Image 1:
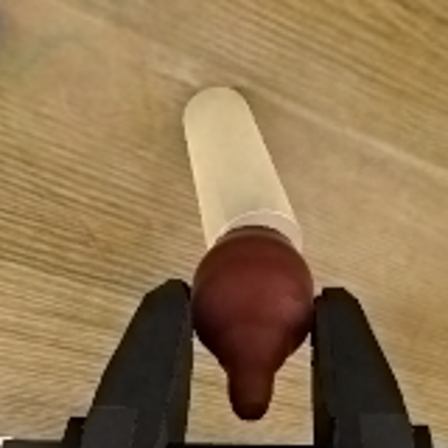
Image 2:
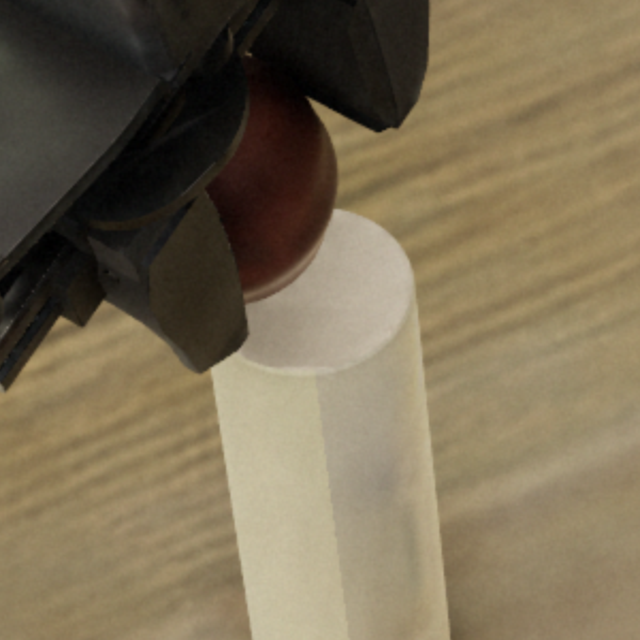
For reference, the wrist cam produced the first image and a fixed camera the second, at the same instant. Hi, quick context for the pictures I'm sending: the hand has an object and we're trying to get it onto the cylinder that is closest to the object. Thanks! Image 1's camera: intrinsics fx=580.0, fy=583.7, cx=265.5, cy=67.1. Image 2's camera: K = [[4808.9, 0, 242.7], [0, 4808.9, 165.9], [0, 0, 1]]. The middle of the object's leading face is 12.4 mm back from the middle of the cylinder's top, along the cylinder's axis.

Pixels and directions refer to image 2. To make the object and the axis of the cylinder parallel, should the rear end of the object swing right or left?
Right
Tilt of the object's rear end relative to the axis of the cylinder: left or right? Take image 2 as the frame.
Left
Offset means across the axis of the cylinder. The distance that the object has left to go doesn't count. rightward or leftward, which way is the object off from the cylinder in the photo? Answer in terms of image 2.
leftward
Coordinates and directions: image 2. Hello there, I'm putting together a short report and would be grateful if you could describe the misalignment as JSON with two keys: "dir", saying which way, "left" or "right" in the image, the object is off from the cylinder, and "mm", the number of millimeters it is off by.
{"dir": "left", "mm": 8.4}
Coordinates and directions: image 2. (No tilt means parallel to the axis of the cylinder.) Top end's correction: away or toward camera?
away
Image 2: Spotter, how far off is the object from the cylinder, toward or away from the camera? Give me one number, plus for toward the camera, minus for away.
-2.3 mm
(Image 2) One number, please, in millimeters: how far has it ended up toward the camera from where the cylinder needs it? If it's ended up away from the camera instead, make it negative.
-2.3 mm
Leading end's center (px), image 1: (253, 261)
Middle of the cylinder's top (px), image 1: (257, 252)
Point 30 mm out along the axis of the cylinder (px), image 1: (281, 329)
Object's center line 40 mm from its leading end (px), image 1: (250, 390)
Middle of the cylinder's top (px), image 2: (307, 286)
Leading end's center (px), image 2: (236, 223)
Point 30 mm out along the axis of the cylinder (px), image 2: (289, 144)
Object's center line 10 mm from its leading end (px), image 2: (220, 187)
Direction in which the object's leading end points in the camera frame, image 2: [0.22, 0.49, 0.84]
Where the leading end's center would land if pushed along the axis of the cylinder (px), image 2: (244, 280)
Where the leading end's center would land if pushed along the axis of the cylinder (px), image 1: (245, 233)
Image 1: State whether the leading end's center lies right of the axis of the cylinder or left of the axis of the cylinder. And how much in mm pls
Left, 1.9 mm
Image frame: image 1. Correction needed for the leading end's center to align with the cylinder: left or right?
Right
